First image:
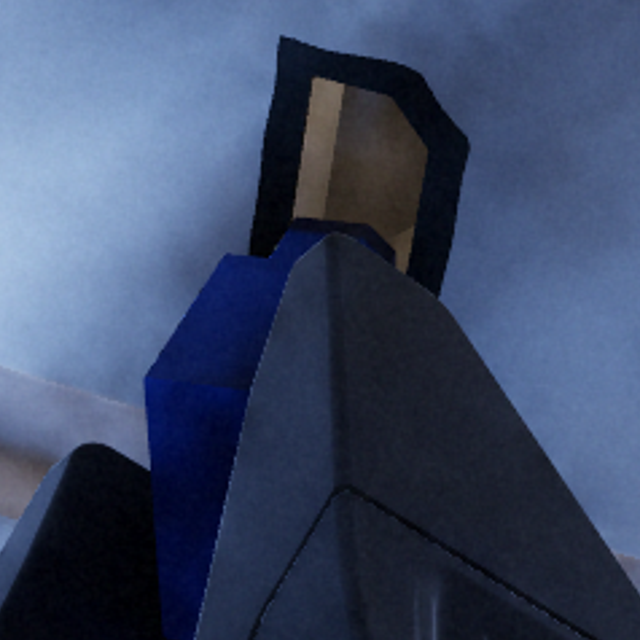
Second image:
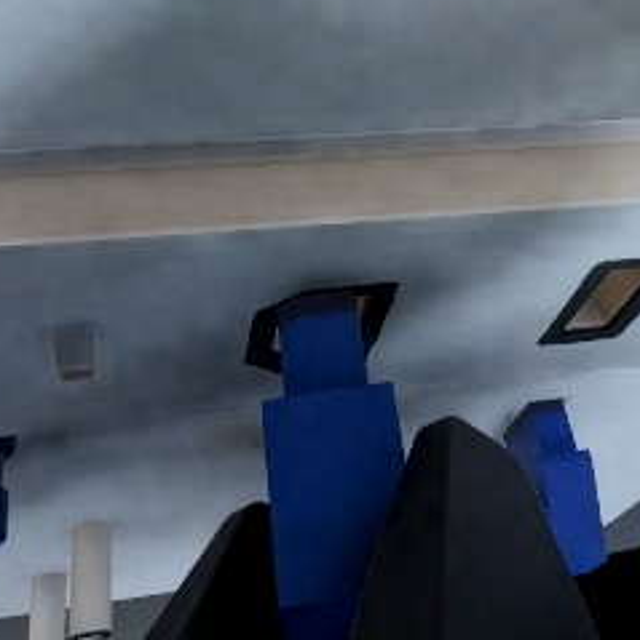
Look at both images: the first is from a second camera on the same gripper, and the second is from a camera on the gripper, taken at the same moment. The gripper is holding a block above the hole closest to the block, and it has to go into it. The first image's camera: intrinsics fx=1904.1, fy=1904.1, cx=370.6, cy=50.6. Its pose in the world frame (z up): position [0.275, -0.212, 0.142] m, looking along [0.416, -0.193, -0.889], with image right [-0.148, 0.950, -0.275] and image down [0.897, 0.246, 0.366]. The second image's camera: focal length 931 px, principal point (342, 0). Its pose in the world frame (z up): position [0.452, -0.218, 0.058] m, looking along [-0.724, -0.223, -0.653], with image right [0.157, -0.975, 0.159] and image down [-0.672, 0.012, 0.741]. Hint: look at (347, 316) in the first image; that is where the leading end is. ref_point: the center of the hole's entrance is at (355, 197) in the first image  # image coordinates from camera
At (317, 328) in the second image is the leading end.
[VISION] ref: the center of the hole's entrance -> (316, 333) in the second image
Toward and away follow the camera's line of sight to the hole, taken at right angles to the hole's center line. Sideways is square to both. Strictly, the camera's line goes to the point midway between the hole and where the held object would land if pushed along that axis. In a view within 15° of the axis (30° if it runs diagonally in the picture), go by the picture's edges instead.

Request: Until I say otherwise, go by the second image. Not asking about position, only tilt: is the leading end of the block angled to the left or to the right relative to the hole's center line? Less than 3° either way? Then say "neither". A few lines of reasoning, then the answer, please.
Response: Leading end at (317, 328)
20 mm back along its center line: (343, 535)
If it were straight, that would be at (347, 535)
The difference has a component of 4.2 px to the left
At about 10.78 px/mm, that's 4.2 / 10.78 = 0.4 mm
Its tail end leans asin(0.4 / 20) = 1° that way, so its leading end points to the right
So: neither
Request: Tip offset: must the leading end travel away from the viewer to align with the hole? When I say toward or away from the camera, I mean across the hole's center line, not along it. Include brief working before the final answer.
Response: The second image: leading end at (317, 328), hole at (316, 333)
The first image: leading end at (347, 316), hole at (355, 197)
Let g be the gap along the axis, d the offset away from the second image's camera, and s the offset to the right in the second image
s ≈ 0.1 mm
In the second image it looks -0.5 mm out along the axis: 0.93 g + 0.37 d = -0.5
In the first image it looks 8.0 mm out along the axis: 0.52 g - 0.73 d + 0.45 s = 8.0
Solving: g = 3.0 mm, d = -8.8 mm
So: yes
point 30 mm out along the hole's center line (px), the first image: (221, 403)
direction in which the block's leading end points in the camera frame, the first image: [0.26, -0.38, 0.89]
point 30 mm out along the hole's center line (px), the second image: (361, 638)
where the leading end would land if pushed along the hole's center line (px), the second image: (313, 301)
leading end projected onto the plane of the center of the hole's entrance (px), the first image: (358, 298)
